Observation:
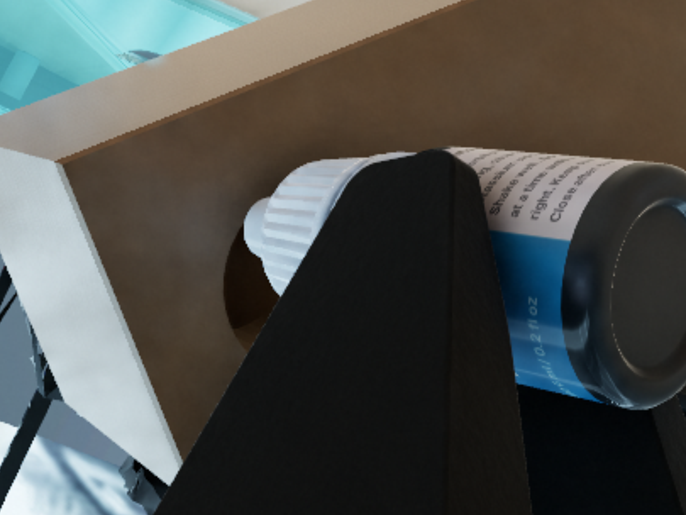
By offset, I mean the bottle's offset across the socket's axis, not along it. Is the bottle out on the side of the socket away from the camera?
No

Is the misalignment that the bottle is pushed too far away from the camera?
No

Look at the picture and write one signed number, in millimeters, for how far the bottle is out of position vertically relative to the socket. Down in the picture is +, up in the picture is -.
-3.5 mm

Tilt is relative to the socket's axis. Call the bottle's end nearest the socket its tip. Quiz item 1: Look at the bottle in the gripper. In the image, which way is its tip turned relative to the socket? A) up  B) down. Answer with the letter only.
B

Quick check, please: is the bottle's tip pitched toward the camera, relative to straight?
Yes

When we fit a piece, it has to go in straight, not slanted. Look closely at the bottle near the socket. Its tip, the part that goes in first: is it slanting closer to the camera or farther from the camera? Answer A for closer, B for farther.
A

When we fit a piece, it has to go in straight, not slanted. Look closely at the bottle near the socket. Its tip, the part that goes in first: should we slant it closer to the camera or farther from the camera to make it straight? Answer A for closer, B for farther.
B
